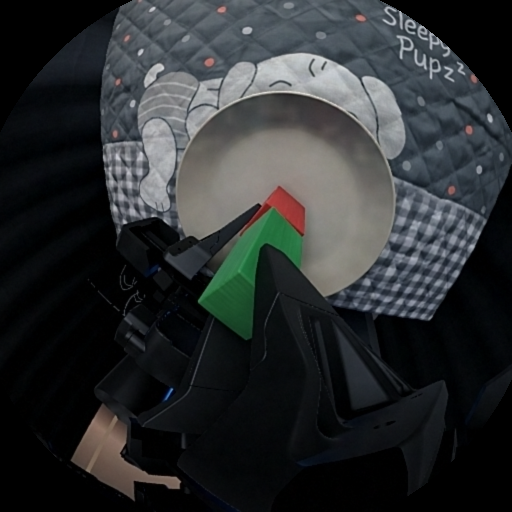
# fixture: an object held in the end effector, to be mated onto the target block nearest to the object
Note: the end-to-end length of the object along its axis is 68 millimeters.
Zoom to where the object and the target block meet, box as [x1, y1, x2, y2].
[200, 160, 410, 370]
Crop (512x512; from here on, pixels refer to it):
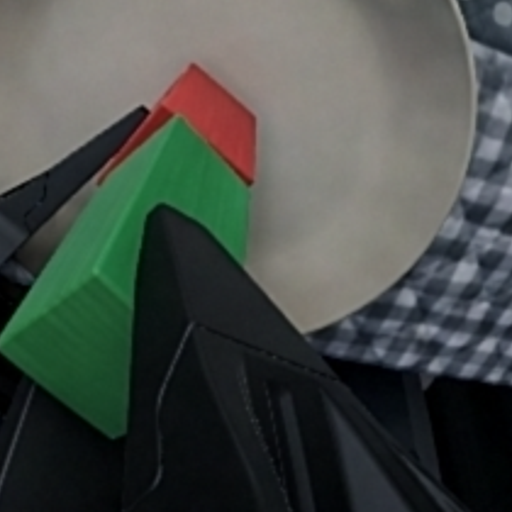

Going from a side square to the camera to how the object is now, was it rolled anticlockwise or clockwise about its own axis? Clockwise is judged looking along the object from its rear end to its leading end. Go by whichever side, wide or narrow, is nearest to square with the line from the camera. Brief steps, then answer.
Across its leading end, its midline runs from x=141, y=144 to x=212, y=218
Square to the camera, that would run from x=129, y=163 to x=227, y=201
So it's rolled about 28° clockwise
So: clockwise

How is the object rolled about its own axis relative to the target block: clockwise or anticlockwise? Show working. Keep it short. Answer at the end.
Across its leading end, its midline runs from x=141, y=144 to x=212, y=218
Matched to the target block, that would run from x=137, y=148 to x=217, y=214
So it's rolled about 7° clockwise
So: clockwise

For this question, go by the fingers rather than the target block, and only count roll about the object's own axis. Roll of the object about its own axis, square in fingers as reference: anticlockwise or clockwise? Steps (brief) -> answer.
Across its leading end, its midline runs from x=141, y=144 to x=212, y=218
Square in the fingers, that would run from x=137, y=148 to x=216, y=215
So it's rolled about 6° clockwise
So: clockwise

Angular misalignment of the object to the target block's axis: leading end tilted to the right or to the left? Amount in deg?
0°

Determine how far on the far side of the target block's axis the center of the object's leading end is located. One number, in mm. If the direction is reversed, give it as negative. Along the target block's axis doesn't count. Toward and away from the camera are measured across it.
-1.5

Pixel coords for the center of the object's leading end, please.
x=178, y=182

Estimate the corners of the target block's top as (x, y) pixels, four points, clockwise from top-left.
x=162, y=102, x=256, y=182, x=179, y=252, x=93, y=184

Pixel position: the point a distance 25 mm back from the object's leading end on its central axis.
x=159, y=229

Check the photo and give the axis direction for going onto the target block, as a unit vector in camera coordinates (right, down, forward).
[0.24, -0.52, 0.82]

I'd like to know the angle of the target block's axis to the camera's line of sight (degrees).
28

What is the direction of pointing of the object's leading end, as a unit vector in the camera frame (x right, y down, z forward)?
[0.24, -0.52, 0.82]

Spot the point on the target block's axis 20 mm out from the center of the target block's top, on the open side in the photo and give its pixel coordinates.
x=156, y=219

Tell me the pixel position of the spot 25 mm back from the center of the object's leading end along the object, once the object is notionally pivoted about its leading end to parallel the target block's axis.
x=159, y=230

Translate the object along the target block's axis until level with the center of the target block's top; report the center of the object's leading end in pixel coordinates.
x=178, y=180
